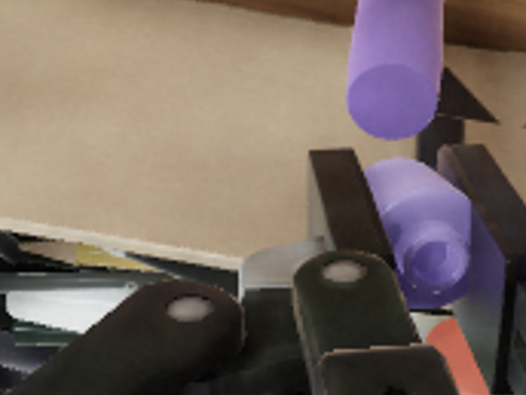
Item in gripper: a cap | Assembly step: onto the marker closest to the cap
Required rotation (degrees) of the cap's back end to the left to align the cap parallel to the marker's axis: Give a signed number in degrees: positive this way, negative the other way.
12.7
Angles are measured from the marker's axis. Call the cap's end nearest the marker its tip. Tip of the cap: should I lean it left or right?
Right.
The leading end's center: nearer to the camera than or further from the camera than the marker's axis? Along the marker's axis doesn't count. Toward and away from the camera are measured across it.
Further
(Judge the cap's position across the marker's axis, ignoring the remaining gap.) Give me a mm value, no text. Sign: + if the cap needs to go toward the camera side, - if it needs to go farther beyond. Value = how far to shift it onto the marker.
2.5
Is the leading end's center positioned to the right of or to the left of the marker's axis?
Right
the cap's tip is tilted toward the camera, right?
no
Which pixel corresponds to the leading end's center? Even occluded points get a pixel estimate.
[395, 205]
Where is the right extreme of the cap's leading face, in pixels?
[445, 208]
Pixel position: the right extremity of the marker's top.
[437, 108]
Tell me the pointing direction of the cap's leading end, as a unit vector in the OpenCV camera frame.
[-0.01, -0.33, 0.94]
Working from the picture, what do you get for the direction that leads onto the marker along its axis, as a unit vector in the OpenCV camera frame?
[0.22, -0.60, 0.76]
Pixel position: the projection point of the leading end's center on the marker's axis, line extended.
[378, 189]
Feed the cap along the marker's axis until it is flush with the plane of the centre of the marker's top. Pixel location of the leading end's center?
[406, 117]
